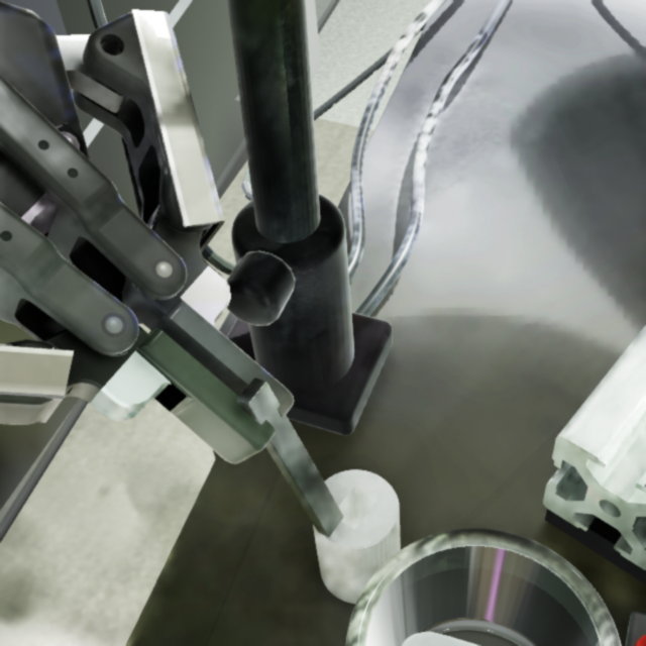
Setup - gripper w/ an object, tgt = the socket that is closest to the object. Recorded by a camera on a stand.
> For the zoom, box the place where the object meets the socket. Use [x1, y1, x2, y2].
[260, 440, 420, 600]
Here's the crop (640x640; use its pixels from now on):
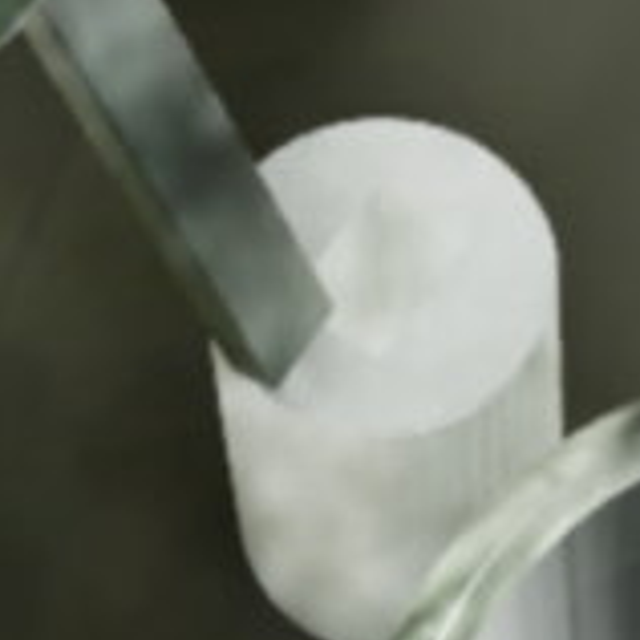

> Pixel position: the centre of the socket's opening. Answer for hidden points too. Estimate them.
[379, 270]

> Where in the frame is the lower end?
[285, 340]

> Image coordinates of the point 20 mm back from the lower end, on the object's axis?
[184, 171]

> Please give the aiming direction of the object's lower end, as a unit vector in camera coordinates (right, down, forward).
[0.33, 0.68, 0.66]

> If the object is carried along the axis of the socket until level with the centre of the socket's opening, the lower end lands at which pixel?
[288, 365]

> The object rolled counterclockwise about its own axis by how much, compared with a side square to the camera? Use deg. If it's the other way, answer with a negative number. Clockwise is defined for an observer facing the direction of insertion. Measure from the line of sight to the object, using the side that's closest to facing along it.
28

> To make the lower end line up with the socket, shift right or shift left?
right

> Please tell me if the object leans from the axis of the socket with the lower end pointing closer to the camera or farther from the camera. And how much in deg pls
8° closer

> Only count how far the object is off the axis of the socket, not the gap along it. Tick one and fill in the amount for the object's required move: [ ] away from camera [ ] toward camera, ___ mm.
Away from camera, 6.5 mm

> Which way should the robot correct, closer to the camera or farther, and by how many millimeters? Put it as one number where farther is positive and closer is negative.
+6.5 mm

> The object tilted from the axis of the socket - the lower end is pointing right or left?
right

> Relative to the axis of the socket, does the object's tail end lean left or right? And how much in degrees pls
15° left
